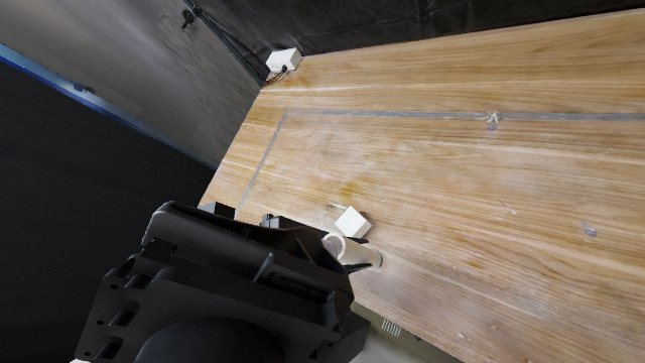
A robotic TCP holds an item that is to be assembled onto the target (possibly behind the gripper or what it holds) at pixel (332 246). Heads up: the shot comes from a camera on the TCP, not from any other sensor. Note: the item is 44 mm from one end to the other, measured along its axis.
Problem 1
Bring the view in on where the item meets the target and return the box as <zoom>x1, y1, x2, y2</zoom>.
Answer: <zoom>260, 190, 370, 300</zoom>
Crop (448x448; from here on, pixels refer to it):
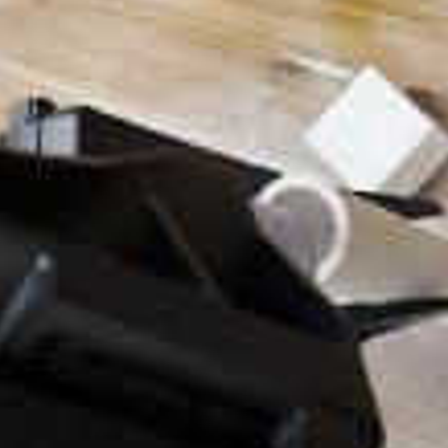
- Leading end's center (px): [269, 282]
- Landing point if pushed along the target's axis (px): [288, 286]

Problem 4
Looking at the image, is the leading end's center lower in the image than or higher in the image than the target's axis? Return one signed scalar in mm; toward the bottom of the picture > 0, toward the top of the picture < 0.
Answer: 12.9

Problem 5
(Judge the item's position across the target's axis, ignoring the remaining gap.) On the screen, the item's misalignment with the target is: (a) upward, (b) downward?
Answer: (b) downward

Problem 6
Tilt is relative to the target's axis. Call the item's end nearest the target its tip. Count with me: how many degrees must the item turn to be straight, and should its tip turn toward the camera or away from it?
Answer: 26 degrees, away from the camera.
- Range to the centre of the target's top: 21.9 cm
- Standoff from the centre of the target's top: 10.3 mm
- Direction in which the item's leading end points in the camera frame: [0.78, 0.34, 0.52]
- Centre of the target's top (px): [296, 229]
